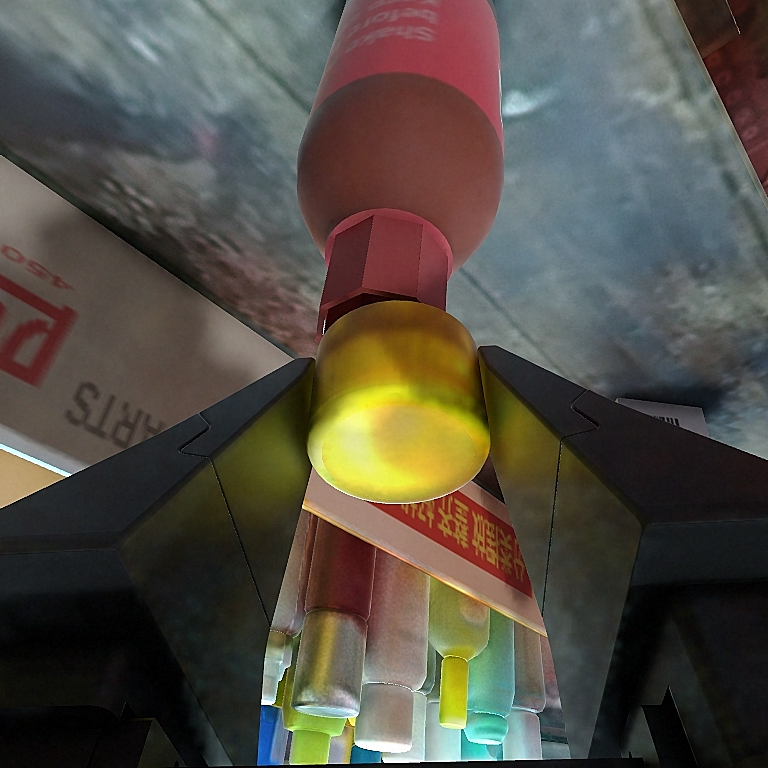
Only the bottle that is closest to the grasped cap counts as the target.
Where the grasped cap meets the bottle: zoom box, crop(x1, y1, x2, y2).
crop(240, 190, 550, 500)
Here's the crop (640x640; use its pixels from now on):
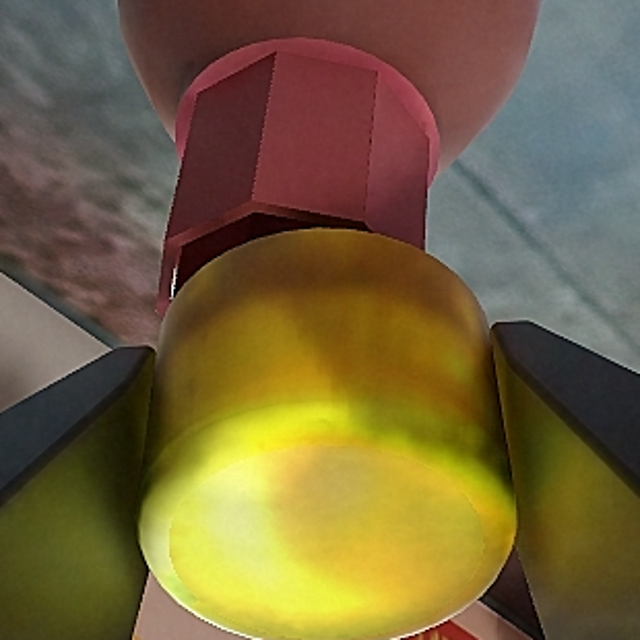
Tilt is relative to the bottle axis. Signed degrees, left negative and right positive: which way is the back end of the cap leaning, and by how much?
+4.4°
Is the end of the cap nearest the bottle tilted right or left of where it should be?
left
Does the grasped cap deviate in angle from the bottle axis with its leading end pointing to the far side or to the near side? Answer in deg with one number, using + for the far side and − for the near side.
7.8
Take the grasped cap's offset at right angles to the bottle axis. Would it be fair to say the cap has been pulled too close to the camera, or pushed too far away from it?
pushed
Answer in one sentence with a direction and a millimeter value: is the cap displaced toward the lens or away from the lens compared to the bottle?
It is displaced 1 mm away from the lens.
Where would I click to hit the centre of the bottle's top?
(285, 300)
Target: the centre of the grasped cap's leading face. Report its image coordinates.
(324, 347)
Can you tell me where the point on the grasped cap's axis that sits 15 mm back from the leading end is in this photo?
(325, 455)
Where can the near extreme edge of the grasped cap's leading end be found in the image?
(340, 219)
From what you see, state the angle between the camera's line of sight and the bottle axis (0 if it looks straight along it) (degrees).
48.6
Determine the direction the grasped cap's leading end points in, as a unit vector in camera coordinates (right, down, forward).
[0.01, -0.71, 0.70]
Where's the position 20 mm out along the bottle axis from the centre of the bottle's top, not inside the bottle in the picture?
(264, 456)
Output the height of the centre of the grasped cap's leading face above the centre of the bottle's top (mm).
5
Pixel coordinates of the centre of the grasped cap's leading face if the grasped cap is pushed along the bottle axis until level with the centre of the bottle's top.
(328, 312)
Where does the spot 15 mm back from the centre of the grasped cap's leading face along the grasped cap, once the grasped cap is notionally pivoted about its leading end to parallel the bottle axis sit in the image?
(311, 467)
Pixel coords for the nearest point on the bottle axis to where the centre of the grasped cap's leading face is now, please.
(280, 335)
